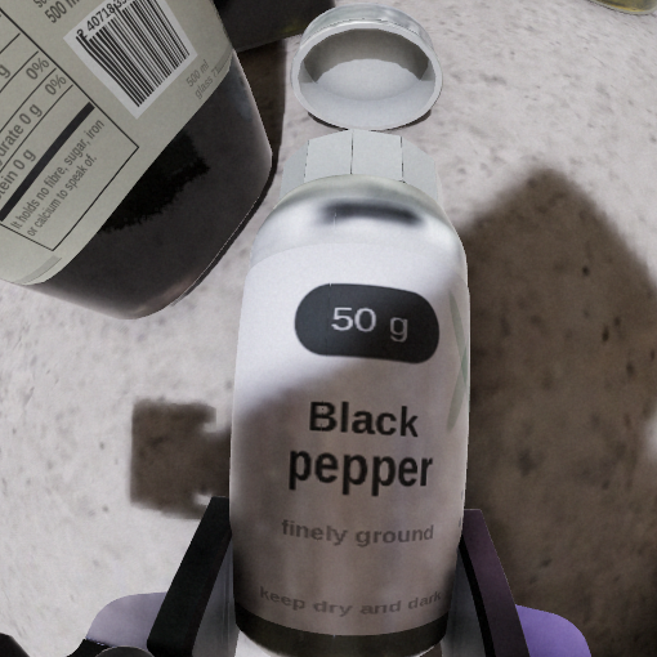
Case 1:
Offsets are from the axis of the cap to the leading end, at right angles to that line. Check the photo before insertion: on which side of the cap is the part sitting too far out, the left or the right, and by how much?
The left, 1.9 mm

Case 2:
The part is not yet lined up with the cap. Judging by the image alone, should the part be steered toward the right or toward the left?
Toward the right

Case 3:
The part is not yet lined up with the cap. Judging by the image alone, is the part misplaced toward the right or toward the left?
Toward the left

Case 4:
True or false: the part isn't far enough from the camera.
False

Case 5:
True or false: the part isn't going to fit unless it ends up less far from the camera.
True
